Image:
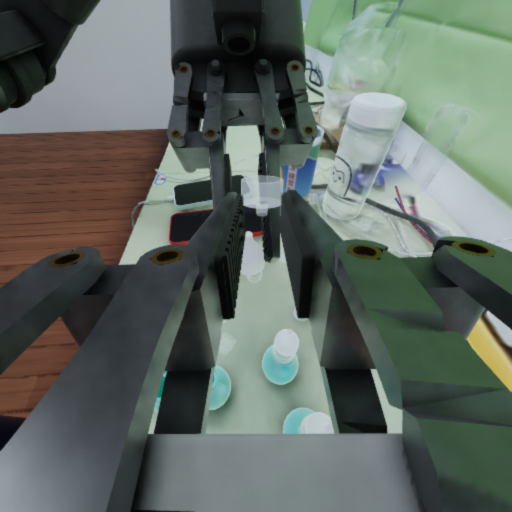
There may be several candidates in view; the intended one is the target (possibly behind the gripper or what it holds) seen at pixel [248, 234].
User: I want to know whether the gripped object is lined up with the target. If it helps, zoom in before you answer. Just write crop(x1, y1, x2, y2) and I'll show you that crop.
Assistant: crop(210, 150, 310, 250)
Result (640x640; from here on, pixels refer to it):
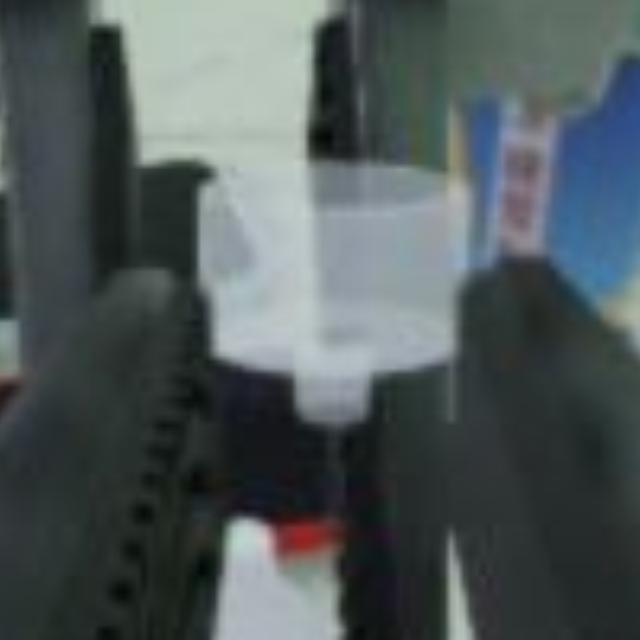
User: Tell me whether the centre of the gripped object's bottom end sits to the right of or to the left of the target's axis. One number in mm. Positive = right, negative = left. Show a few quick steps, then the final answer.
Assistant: Lower end at x=332, y=413, target at x=245, y=538
Gap along the axis ≈ 15.2 mm
Pushed straight on, it lands at x=329, y=552
Its miss has a component of 83.0 px right
Scale that way ≈ 11.66 px/mm
Offset = 83.0 / 11.66 = 7.1 mm
So: 7.1
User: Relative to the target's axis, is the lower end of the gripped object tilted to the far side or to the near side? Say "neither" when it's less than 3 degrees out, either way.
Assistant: near side
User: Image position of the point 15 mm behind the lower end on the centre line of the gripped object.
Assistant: x=334, y=213
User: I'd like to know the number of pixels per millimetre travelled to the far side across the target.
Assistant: 8.2
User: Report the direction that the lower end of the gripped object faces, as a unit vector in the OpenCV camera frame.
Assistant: [0.00, 0.87, 0.49]
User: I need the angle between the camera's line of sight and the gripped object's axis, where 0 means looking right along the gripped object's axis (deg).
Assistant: 71 degrees
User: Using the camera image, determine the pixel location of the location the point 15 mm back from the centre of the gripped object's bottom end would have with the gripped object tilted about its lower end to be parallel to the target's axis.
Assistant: x=336, y=244
